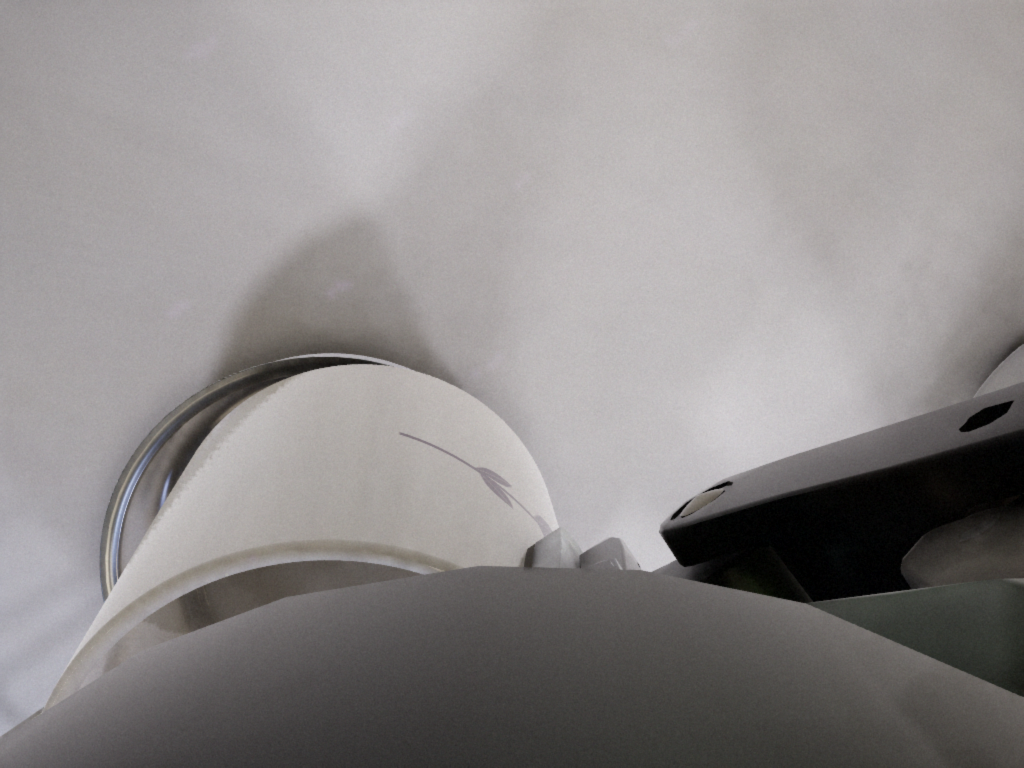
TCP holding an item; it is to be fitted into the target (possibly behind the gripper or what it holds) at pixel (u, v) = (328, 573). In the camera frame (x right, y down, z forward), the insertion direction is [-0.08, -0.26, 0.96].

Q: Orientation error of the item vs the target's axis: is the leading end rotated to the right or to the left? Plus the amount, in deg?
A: 0.3 deg right

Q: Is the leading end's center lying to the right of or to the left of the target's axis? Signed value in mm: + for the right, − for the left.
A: +7

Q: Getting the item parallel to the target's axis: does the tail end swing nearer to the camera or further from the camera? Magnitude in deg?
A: 0.5 deg further

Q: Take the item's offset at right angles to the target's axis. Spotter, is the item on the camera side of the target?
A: Yes
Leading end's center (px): (365, 550)
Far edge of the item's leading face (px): (339, 721)
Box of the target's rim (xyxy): [114, 370, 538, 759]
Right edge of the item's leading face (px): (553, 574)
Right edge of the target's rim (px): (536, 599)
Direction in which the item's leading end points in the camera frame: [-0.07, -0.25, 0.97]
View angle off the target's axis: 24.3 deg
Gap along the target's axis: 7 mm
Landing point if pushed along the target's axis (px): (366, 537)
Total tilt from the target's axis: 0.6 deg
